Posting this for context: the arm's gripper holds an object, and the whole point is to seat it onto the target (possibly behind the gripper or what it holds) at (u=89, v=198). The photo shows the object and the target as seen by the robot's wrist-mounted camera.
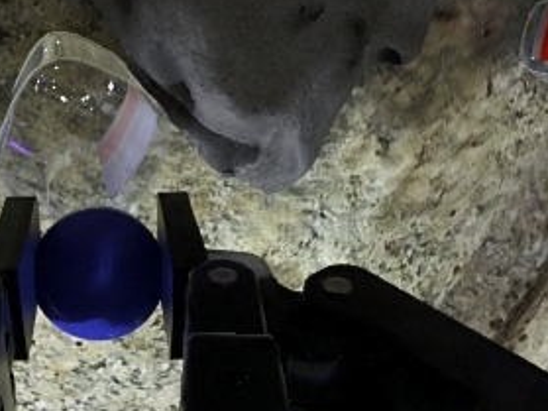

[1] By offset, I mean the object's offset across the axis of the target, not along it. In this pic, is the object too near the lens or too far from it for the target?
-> Too far

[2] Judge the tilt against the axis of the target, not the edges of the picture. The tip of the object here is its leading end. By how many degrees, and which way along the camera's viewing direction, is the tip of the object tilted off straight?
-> 23° away from the camera
